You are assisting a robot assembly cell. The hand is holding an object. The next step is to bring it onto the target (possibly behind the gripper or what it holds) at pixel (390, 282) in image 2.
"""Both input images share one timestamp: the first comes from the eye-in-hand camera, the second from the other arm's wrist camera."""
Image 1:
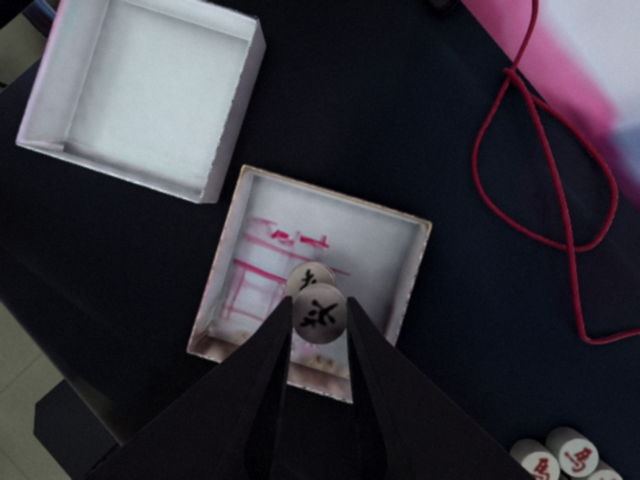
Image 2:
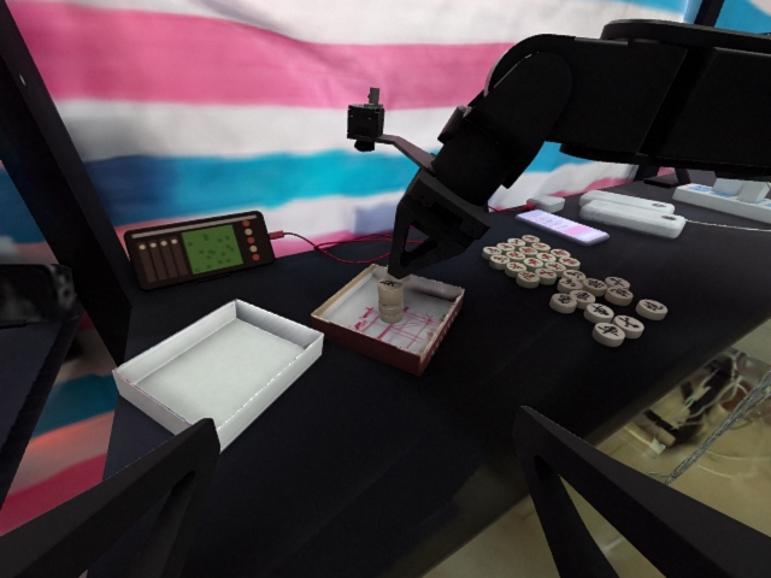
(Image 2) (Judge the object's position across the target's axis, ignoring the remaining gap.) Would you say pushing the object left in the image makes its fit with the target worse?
No

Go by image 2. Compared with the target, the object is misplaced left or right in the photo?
Right

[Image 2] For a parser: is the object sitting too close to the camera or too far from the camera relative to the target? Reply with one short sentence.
It is too far from the camera.

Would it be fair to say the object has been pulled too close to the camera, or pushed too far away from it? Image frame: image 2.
pushed

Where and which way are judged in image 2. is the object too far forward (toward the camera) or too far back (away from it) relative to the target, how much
too far back, 3.8 mm
